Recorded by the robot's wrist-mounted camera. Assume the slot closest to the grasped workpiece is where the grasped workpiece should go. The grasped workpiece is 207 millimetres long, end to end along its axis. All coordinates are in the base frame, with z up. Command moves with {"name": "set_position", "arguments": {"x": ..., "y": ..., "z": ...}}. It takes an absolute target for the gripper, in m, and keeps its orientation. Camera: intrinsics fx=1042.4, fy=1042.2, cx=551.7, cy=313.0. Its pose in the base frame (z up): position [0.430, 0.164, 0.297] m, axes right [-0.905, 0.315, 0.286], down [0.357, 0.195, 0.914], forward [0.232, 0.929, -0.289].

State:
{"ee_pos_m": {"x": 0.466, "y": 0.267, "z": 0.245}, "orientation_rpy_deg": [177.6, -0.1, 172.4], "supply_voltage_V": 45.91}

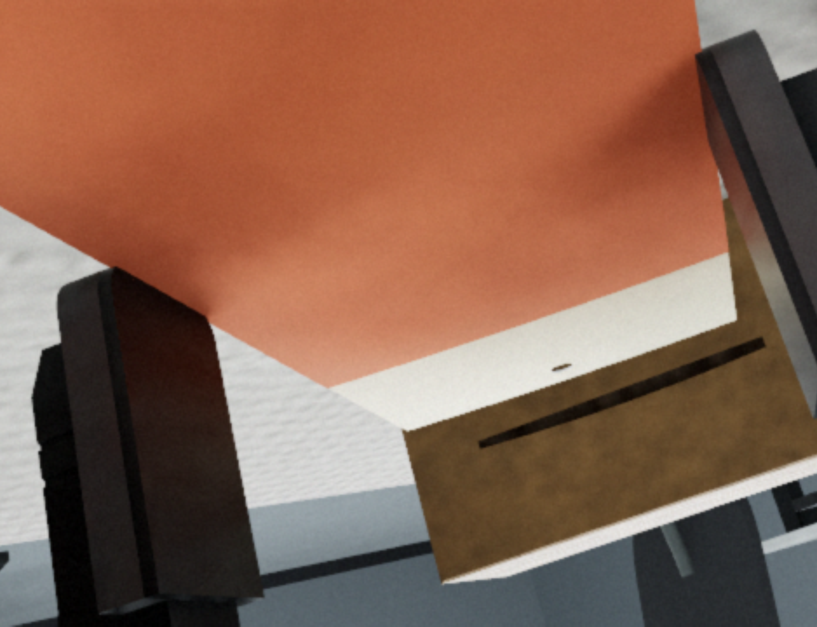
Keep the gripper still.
{"name": "set_position", "arguments": {"x": 0.466, "y": 0.267, "z": 0.245}}

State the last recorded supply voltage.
45.91 V

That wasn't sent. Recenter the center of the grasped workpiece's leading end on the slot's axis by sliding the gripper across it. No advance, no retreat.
{"name": "set_position", "arguments": {"x": 0.466, "y": 0.267, "z": 0.245}}
